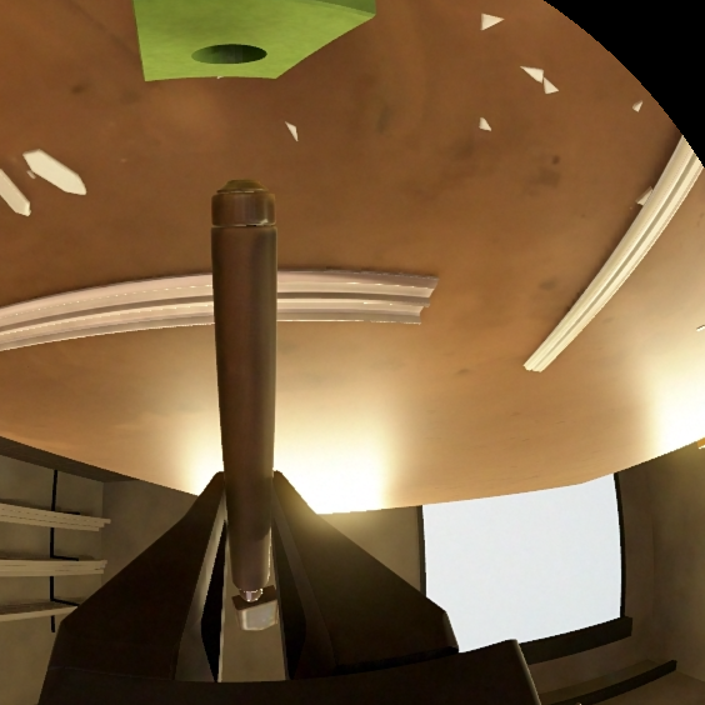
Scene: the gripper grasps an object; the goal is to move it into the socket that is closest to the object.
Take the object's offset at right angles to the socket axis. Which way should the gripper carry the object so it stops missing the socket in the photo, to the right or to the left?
It should carry it to the left.

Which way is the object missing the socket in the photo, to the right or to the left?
It's missing it to the right.

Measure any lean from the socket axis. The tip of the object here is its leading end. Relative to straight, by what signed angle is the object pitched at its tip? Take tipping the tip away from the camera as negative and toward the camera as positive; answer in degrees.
-6°

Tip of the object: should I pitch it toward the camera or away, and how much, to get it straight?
Toward, 6°

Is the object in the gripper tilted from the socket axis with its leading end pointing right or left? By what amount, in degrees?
0°

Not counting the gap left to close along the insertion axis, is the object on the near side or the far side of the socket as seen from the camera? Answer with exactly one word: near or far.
near

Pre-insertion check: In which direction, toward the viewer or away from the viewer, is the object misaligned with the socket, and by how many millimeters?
Toward the viewer, 4 mm

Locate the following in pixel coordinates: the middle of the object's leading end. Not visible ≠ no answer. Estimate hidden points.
(242, 180)

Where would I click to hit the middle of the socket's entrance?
(229, 54)

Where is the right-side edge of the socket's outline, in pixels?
(267, 54)

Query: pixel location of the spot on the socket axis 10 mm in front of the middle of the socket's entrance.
(230, 94)

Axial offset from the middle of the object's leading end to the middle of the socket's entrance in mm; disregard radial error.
30 mm

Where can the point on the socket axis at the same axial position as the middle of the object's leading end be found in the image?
(232, 180)

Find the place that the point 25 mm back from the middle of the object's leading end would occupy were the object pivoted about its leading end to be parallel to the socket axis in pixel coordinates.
(245, 288)
